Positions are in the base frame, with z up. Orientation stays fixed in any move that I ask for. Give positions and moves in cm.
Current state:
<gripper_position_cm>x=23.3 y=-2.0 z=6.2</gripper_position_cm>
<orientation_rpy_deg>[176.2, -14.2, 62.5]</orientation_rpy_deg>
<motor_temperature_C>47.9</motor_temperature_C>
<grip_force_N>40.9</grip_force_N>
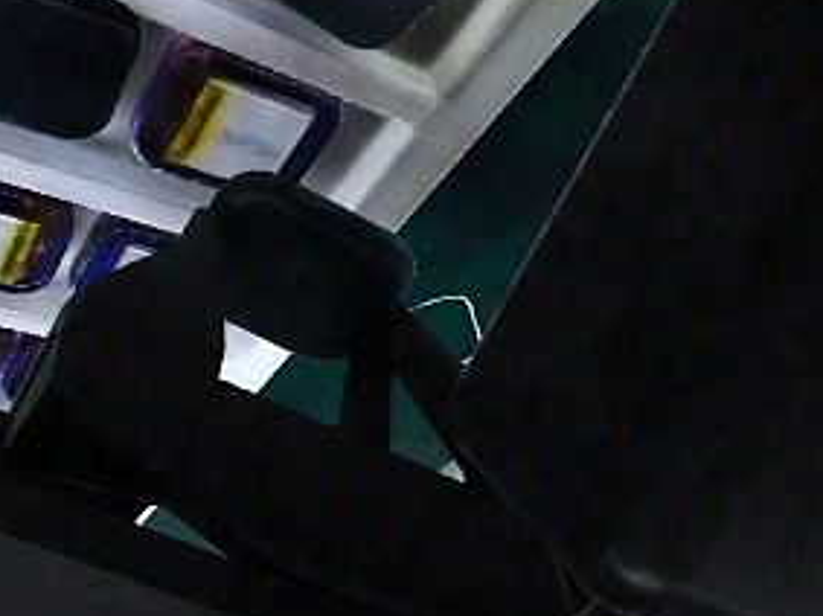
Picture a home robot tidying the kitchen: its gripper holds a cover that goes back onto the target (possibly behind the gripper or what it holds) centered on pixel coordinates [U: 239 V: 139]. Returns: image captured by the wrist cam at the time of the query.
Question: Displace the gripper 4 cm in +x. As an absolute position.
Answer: x=27.3 y=-2.0 z=6.2

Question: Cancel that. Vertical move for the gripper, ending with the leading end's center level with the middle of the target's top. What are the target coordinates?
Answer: x=23.3 y=-2.0 z=2.4
